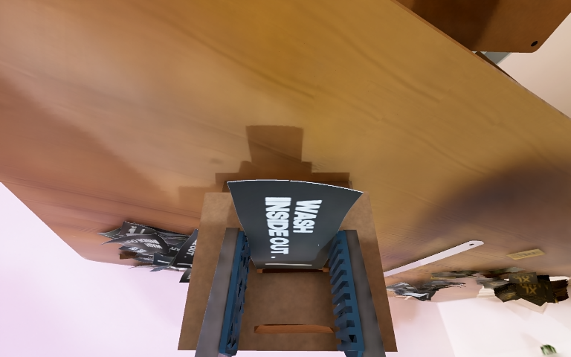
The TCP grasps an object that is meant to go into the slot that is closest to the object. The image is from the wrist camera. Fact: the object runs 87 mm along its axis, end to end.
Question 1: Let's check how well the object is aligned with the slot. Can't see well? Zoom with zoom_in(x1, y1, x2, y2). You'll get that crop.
zoom_in(130, 107, 380, 357)
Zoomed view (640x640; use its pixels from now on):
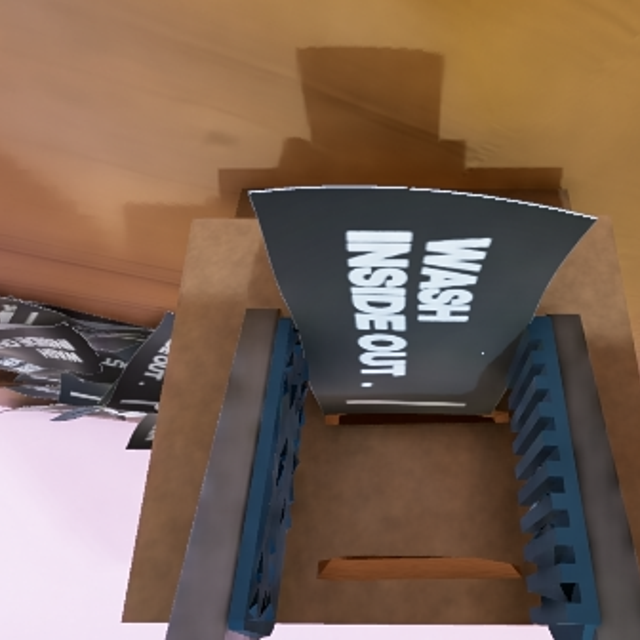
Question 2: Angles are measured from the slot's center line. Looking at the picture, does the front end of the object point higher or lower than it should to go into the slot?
lower
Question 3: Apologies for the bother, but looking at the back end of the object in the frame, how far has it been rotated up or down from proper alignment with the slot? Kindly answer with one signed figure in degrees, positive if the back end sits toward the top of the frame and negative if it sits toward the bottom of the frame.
+12°
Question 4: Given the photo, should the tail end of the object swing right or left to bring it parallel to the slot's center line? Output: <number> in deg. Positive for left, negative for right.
+2
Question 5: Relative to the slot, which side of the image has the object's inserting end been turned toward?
Left
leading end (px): (407, 413)
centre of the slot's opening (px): (416, 413)
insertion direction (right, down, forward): [0.03, 0.44, 0.90]
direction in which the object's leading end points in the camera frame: [0.00, 0.62, 0.79]
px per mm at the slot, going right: 4.2
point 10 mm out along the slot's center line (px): (417, 411)
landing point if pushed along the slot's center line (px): (407, 413)
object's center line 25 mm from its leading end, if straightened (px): (405, 406)
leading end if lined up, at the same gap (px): (416, 413)
